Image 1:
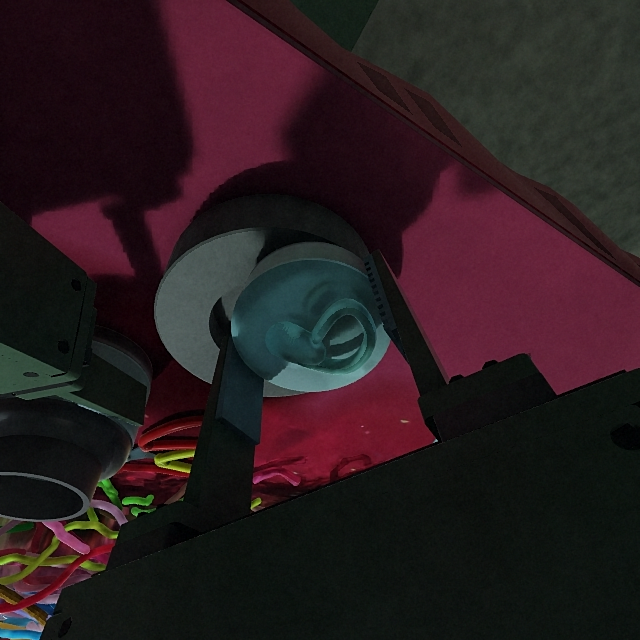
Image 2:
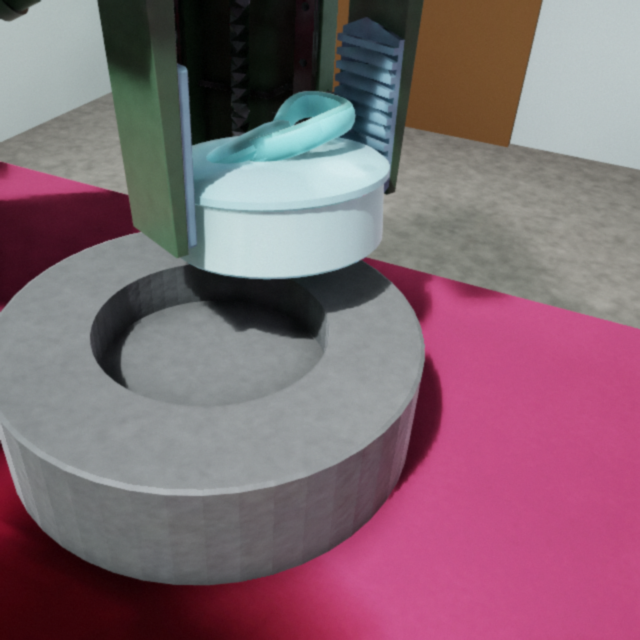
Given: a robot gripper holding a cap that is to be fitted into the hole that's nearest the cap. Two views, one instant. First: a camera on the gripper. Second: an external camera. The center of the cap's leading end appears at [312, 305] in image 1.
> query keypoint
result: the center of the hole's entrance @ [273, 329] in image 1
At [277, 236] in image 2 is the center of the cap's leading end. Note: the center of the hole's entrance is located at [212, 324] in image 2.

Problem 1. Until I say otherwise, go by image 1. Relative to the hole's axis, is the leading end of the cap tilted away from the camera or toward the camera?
away
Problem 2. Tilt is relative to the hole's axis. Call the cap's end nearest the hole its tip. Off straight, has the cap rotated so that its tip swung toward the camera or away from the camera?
Away from the camera
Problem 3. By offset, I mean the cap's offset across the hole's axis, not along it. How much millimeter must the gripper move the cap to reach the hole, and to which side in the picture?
19.5 mm to the left
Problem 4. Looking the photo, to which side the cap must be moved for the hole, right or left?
Left
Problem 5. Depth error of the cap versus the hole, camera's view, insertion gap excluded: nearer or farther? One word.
nearer
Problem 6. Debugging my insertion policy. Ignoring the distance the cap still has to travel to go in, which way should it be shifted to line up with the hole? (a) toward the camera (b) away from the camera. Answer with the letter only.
b
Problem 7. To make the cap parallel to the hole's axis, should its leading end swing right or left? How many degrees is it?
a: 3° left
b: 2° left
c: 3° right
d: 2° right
a
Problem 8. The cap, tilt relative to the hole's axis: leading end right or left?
right
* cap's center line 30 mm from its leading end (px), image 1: [312, 345]
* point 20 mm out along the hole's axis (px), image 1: [272, 357]
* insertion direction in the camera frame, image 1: [-0.07, -0.67, 0.74]
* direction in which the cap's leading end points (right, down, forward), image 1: [-0.02, -0.56, 0.83]
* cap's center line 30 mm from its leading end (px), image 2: [272, 137]
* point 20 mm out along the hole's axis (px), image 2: [210, 264]
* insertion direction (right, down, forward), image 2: [-0.06, 0.80, 0.59]
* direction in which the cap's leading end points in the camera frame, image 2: [0.01, 0.88, 0.47]
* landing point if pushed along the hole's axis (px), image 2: [276, 272]
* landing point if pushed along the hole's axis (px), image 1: [310, 288]
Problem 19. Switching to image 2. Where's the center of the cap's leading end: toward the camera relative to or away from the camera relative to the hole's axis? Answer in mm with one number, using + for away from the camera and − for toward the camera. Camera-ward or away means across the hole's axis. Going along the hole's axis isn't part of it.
27.3
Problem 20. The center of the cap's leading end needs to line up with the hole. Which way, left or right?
left
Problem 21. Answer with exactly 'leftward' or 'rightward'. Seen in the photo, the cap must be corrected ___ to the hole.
leftward
